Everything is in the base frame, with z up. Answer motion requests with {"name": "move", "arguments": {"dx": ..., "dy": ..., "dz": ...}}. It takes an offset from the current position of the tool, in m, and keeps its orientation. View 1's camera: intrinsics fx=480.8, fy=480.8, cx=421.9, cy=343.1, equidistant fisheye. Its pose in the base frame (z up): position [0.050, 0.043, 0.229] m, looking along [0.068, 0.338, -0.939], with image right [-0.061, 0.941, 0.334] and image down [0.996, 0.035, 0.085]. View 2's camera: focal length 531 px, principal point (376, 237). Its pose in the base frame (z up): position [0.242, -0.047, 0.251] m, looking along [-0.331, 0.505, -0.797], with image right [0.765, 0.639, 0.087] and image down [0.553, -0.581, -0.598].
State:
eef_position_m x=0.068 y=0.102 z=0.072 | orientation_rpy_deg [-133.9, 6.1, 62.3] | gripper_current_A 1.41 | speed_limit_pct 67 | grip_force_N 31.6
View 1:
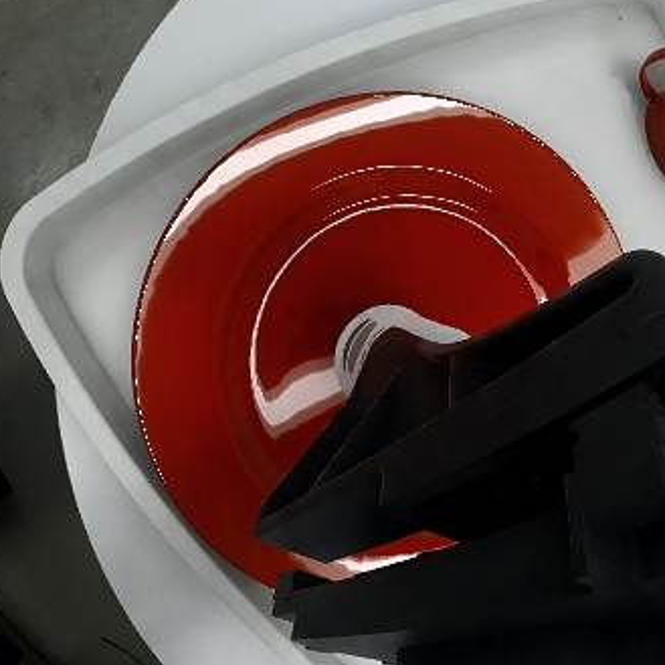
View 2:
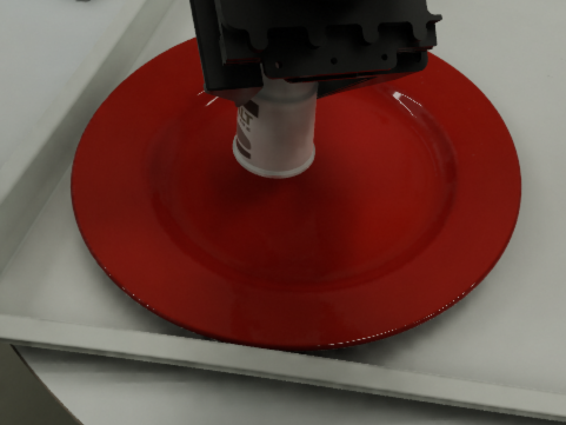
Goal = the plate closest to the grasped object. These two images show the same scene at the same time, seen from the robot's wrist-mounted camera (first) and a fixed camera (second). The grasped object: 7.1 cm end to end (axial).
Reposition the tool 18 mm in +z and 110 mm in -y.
{"name": "move", "arguments": {"dx": 0.000, "dy": -0.110, "dz": 0.018}}
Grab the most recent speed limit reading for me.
67%
